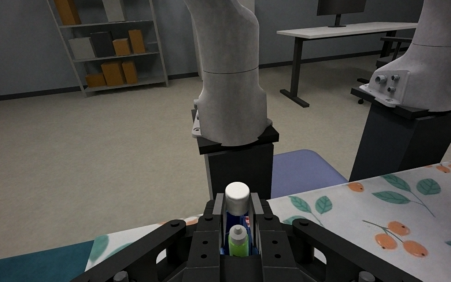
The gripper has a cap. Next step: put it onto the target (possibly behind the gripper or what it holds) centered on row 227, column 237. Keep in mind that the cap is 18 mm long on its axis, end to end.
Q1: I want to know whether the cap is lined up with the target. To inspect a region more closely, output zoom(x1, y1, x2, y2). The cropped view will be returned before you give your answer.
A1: zoom(200, 150, 300, 250)
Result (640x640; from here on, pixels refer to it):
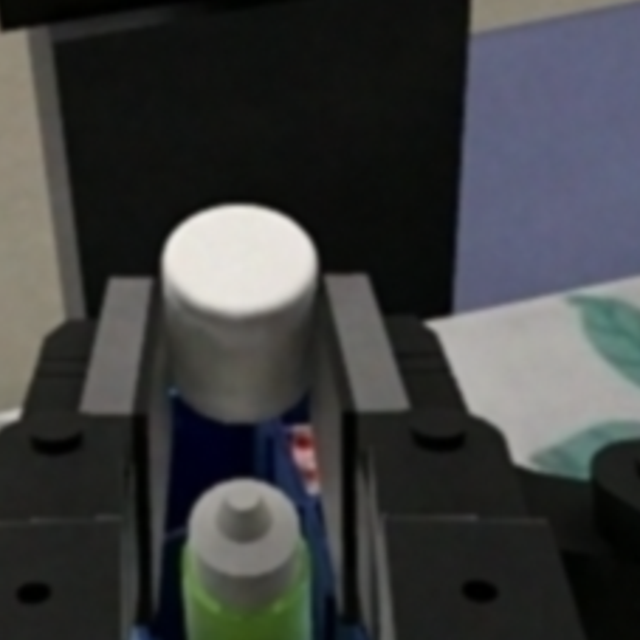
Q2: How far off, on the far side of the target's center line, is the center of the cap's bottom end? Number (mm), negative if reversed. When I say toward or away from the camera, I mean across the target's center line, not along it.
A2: -4
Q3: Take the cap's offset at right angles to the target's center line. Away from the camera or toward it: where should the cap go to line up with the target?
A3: Away from it
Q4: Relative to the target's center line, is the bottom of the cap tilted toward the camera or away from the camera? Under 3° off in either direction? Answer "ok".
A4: ok
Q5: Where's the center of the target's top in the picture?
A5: (242, 495)
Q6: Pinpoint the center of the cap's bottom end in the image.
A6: (240, 364)
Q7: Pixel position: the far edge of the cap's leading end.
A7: (237, 310)
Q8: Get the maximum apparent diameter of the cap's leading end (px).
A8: 146 px
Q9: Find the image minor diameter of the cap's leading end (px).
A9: 113 px
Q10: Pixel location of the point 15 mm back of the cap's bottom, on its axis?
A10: (239, 275)
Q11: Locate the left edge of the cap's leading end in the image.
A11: (167, 366)
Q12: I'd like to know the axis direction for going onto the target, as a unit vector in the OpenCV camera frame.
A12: [0.06, 0.86, 0.51]
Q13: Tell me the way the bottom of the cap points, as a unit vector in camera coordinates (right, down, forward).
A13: [0.04, 0.85, 0.52]
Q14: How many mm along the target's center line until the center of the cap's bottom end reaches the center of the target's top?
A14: 29 mm
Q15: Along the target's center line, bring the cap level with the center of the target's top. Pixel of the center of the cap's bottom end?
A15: (247, 519)
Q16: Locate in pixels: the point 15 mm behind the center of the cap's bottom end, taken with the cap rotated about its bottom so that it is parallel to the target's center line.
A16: (236, 274)
